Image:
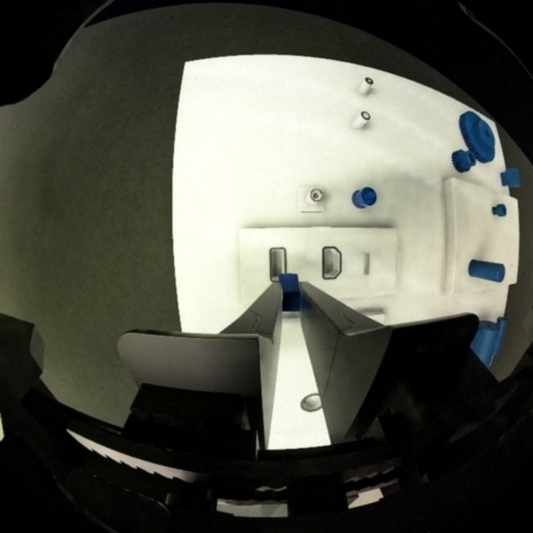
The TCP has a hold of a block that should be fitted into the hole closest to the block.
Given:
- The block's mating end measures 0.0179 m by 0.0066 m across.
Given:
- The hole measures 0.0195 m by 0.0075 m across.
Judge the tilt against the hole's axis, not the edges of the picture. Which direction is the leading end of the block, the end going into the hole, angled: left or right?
right
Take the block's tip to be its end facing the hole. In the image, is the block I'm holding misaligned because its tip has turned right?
Yes
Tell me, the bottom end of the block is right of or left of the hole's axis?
right
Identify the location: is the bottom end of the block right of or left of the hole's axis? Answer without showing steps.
right
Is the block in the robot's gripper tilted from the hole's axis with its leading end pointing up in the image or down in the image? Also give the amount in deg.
up, 1°
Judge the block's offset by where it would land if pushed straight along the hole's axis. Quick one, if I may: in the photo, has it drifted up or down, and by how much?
Down, 11.0 mm
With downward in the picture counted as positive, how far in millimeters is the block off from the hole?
+11.0 mm
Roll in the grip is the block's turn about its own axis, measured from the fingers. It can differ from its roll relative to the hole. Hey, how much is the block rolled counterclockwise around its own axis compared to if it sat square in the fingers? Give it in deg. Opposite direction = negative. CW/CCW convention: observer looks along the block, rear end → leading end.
0
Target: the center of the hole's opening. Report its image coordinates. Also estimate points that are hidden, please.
[278, 265]
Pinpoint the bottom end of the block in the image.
[286, 288]
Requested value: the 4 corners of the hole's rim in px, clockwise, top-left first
[271, 250], [283, 250], [284, 279], [272, 279]
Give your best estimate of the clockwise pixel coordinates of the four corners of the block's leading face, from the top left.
[280, 273], [292, 273], [292, 303], [281, 303]
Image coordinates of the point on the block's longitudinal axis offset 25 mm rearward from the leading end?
[290, 301]
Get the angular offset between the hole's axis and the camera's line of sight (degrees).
8°
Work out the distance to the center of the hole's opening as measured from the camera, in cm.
14.9 cm
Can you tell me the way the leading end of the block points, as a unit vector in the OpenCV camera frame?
[0.02, -0.14, 0.99]
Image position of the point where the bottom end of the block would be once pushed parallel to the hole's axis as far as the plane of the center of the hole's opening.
[282, 281]
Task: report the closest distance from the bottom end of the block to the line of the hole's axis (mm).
11.5 mm
